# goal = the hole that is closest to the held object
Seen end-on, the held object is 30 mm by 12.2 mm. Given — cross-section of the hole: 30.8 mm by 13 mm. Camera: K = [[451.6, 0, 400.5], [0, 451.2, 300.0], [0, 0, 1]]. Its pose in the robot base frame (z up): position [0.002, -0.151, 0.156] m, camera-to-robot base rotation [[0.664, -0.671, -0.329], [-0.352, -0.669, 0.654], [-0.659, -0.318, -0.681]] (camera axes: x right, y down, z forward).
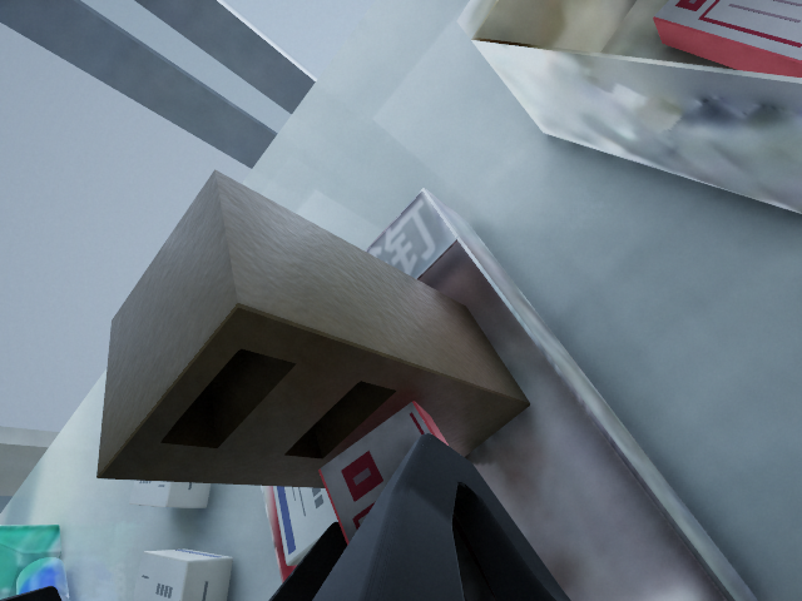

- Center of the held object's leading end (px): [375, 441]
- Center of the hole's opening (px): [339, 423]
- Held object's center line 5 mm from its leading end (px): [383, 457]
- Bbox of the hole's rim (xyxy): [283, 380, 396, 458]
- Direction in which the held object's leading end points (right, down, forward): [-0.45, -0.63, 0.63]
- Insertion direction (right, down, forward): [-0.35, -0.67, 0.65]
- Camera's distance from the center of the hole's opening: 11.9 cm
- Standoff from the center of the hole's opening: 4.2 mm
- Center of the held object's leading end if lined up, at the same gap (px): [344, 437]
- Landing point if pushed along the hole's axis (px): [370, 427]
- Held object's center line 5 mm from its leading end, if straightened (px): [381, 458]
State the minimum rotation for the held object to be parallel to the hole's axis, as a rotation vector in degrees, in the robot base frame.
[-4, 0, -5]
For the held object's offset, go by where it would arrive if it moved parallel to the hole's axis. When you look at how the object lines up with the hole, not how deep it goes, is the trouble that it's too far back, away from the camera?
Yes
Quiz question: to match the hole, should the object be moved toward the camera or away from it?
Toward it
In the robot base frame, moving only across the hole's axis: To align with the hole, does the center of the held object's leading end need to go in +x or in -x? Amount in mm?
0.5 mm -x
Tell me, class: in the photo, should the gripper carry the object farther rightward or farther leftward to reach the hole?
It should carry it farther leftward.
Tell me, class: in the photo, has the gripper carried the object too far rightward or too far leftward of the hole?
It has carried it too far rightward.
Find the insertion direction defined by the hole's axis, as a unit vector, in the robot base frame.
[0.00, 1.00, 0.00]
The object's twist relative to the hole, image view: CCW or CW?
CW
